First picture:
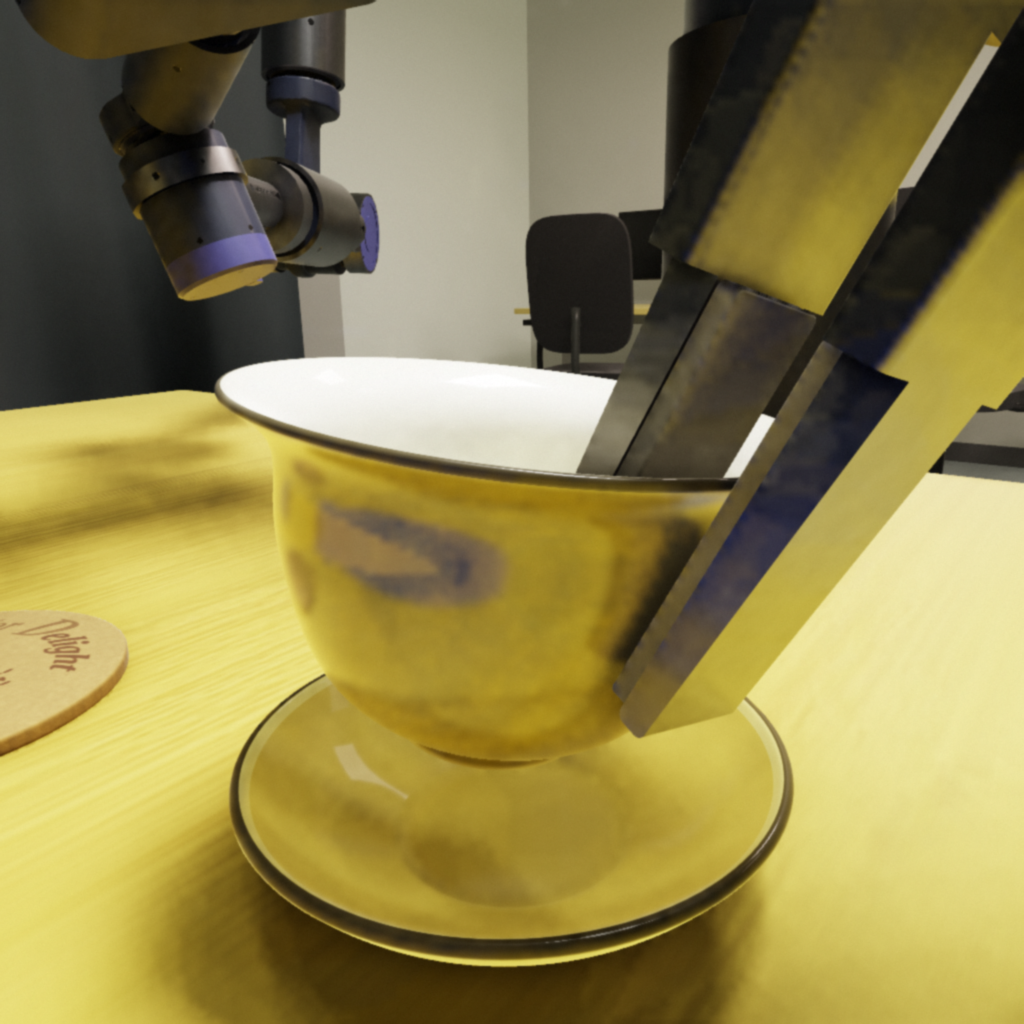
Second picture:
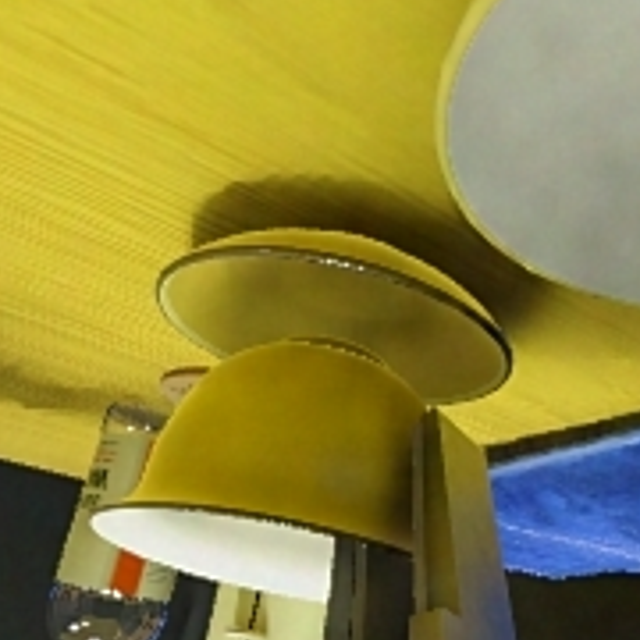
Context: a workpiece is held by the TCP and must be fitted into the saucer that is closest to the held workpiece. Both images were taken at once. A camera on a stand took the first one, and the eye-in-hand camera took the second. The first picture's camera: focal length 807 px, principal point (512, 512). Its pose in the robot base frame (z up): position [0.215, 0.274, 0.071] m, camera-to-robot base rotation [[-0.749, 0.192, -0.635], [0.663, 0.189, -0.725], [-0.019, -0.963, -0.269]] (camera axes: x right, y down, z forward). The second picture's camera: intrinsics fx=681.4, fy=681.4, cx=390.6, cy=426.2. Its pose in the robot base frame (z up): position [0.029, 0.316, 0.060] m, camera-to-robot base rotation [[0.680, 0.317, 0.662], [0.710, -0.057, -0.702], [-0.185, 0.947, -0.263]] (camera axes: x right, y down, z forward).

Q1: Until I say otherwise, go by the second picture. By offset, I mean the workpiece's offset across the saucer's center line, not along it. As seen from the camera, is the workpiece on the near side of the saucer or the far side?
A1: far
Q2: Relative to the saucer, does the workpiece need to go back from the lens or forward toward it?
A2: Forward toward the lens, 4 mm.
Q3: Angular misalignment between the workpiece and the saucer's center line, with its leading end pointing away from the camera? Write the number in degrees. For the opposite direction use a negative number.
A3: 8
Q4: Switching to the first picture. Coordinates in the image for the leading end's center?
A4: (488, 714)
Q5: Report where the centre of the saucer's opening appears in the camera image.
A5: (509, 737)
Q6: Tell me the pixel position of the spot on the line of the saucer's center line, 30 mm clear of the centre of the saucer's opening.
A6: (506, 578)
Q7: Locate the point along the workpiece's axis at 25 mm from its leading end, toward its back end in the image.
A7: (503, 582)
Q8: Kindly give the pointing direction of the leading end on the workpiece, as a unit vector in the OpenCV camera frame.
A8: [-0.11, 0.95, 0.28]
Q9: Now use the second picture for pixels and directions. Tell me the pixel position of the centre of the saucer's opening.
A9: (335, 347)
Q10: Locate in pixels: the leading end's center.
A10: (331, 366)
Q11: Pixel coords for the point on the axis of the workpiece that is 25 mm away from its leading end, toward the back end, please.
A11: (311, 451)
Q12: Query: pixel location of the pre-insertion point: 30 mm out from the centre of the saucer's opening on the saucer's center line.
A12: (311, 454)
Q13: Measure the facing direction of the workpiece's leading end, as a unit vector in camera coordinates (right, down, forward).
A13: [0.17, -0.91, 0.39]
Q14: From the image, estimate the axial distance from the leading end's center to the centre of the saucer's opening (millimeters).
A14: 4
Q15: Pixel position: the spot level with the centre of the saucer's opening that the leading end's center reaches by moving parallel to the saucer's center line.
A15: (334, 352)
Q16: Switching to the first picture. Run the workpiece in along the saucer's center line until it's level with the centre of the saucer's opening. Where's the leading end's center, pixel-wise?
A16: (488, 736)
